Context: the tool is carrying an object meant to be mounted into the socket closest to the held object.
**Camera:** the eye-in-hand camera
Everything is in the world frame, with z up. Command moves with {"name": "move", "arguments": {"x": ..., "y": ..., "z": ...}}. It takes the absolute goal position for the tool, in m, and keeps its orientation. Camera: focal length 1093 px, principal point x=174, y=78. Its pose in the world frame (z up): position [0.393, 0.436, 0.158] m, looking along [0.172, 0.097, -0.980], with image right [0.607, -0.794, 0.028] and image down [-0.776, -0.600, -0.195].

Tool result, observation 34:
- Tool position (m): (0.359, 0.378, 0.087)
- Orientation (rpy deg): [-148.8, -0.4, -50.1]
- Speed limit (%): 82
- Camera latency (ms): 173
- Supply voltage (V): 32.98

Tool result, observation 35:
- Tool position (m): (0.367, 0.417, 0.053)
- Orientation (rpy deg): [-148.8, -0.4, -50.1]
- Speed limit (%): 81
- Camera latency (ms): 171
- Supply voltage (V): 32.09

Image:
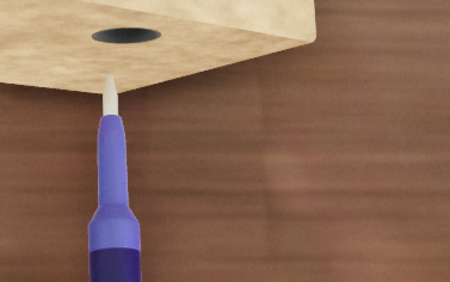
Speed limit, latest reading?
81%
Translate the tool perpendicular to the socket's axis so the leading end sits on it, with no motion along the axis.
{"name": "move", "arguments": {"x": 0.368, "y": 0.415, "z": 0.050}}
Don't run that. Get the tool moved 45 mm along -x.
{"name": "move", "arguments": {"x": 0.322, "y": 0.417, "z": 0.053}}
